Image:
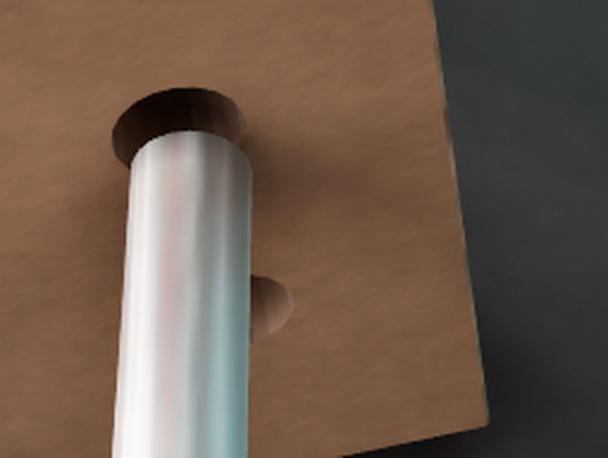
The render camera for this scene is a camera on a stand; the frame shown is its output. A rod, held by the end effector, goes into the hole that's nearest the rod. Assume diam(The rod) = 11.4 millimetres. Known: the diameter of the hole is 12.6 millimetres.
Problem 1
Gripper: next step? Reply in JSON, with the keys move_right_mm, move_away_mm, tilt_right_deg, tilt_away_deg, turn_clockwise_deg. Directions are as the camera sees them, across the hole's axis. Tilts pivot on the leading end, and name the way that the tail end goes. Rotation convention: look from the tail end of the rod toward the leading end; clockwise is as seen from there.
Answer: {"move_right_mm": -0.6, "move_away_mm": -4.1, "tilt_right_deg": 9, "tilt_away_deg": 3, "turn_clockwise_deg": 0}

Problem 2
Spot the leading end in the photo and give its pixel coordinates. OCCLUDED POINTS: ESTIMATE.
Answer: (191, 172)

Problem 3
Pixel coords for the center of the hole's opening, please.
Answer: (178, 134)

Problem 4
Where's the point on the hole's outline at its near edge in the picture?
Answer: (170, 88)

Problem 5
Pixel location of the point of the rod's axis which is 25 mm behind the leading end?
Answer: (182, 384)

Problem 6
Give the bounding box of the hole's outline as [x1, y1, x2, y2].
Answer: [111, 87, 245, 178]

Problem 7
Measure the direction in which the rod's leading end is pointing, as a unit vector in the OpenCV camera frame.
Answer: [0.07, -0.81, 0.58]

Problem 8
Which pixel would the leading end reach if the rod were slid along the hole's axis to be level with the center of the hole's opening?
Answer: (189, 161)

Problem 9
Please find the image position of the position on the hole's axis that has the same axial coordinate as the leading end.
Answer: (180, 145)

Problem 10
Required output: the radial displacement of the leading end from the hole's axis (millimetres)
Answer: 4 mm
